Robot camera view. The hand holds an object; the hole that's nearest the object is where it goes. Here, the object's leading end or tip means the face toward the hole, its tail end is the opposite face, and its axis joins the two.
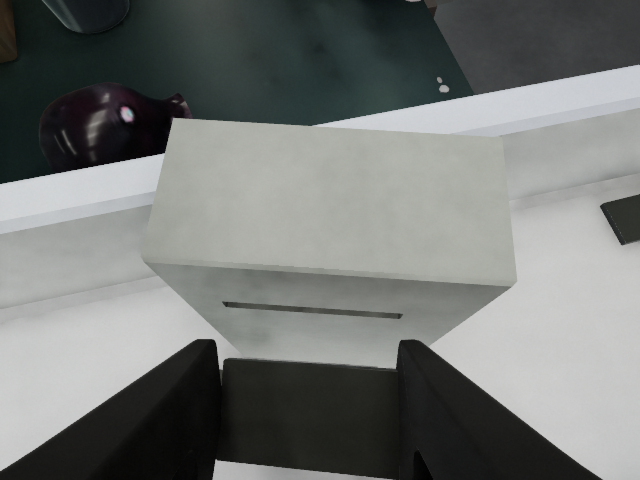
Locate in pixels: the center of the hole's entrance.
[312, 310]

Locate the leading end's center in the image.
[311, 363]

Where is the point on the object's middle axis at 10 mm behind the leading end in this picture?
[307, 431]

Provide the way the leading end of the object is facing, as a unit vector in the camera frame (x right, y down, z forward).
[0.05, -0.99, 0.16]

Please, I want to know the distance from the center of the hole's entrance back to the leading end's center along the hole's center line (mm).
8.5

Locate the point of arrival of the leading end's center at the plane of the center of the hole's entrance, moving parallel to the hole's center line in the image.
[315, 310]

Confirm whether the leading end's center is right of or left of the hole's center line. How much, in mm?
0.5 mm right

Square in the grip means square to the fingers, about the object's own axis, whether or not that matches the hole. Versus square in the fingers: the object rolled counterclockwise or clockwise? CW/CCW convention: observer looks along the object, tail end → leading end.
Counterclockwise

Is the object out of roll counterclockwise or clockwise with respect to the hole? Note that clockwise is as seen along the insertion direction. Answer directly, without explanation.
Counterclockwise

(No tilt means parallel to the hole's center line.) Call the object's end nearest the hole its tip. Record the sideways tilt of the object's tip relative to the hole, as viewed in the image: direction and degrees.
Left, 2°

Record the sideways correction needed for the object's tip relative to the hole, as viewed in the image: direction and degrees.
Right, 2°

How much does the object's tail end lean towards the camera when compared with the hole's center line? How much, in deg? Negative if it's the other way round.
-13

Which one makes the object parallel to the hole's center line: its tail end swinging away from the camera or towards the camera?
Towards
